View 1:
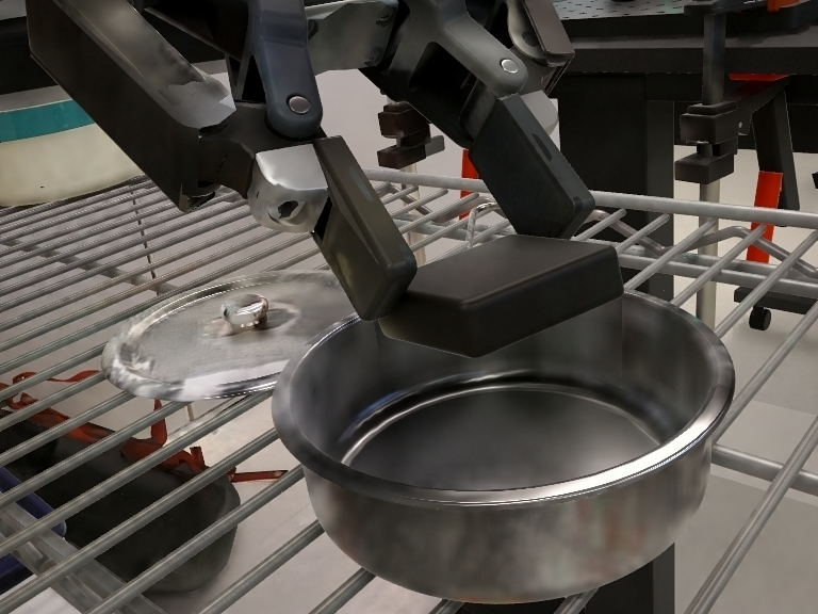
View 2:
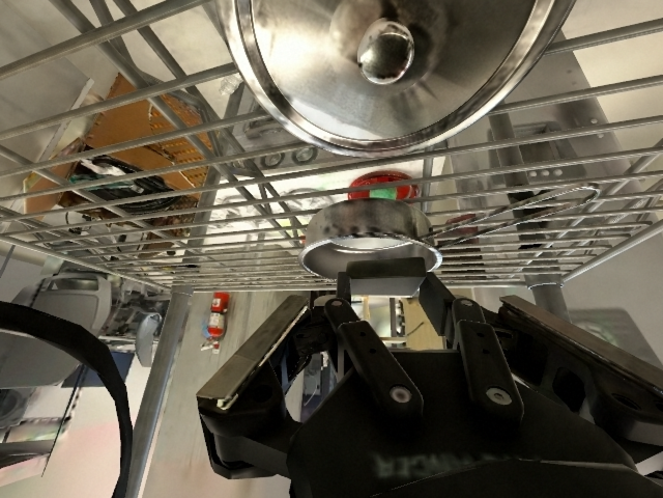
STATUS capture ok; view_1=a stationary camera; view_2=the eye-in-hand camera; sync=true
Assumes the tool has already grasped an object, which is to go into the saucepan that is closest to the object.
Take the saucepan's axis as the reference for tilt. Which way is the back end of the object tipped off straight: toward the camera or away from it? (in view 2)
The back end is tipped toward the camera.

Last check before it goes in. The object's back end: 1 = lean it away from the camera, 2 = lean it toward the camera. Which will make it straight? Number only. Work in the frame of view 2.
1

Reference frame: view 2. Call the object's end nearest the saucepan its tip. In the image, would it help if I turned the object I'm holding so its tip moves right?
Yes

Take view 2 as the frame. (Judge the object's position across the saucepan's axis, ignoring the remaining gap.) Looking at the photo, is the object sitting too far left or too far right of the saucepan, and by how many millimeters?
Too far right, 11 mm

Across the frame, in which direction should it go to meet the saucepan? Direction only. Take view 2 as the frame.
left

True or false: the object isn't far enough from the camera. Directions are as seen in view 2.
True

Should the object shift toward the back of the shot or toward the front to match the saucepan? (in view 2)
Toward the back

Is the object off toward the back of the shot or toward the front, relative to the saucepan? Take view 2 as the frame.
Toward the front
